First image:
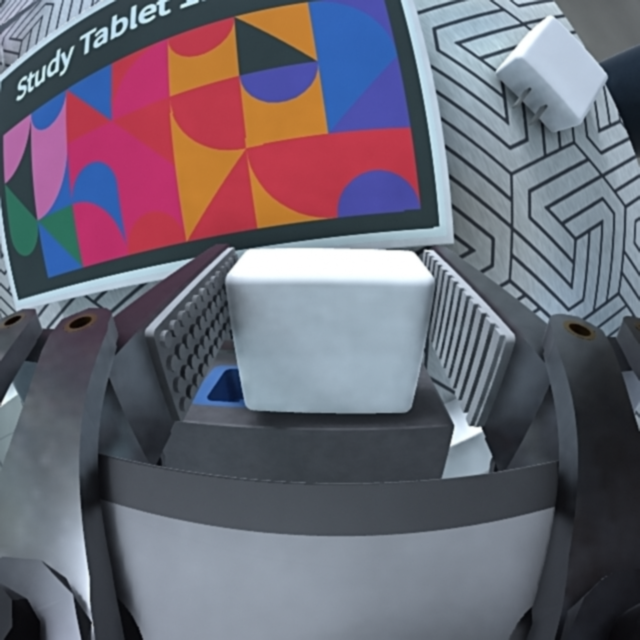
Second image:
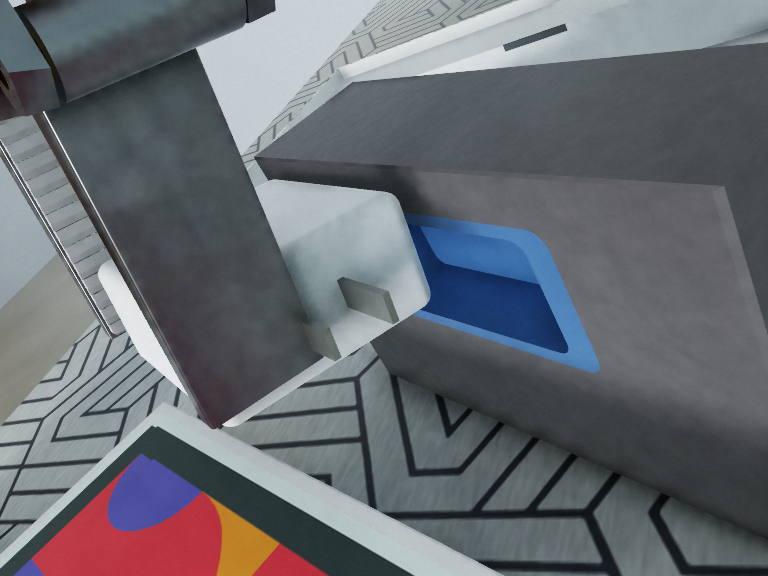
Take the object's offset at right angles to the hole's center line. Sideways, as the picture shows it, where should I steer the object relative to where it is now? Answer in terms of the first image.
Further left

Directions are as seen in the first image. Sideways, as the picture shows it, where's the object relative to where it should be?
Too far right

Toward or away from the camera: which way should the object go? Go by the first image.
Away from the camera

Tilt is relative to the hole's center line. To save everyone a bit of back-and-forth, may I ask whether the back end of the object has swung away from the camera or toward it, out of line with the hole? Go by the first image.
Toward
